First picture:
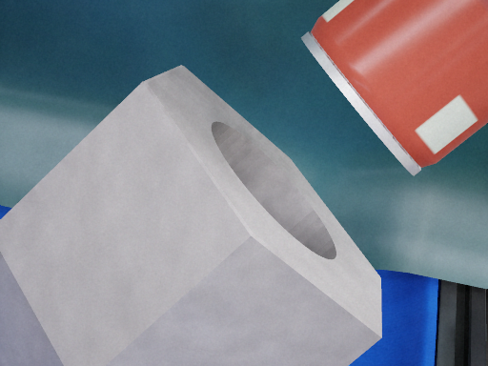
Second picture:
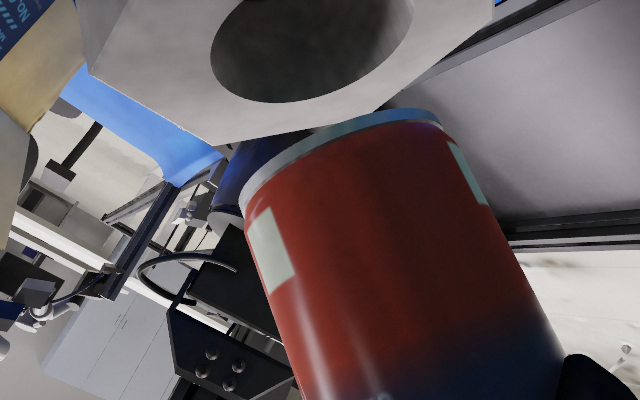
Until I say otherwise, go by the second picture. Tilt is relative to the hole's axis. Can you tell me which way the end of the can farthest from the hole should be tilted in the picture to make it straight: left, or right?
Left
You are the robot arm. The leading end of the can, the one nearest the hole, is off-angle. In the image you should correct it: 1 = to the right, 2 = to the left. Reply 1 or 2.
1
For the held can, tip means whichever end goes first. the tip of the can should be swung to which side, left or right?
right
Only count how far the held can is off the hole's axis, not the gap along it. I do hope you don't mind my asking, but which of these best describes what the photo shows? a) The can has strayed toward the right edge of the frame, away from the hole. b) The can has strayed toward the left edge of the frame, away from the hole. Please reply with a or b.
b
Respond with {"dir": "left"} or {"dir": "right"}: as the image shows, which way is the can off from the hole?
{"dir": "left"}
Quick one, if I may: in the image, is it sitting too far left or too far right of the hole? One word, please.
left
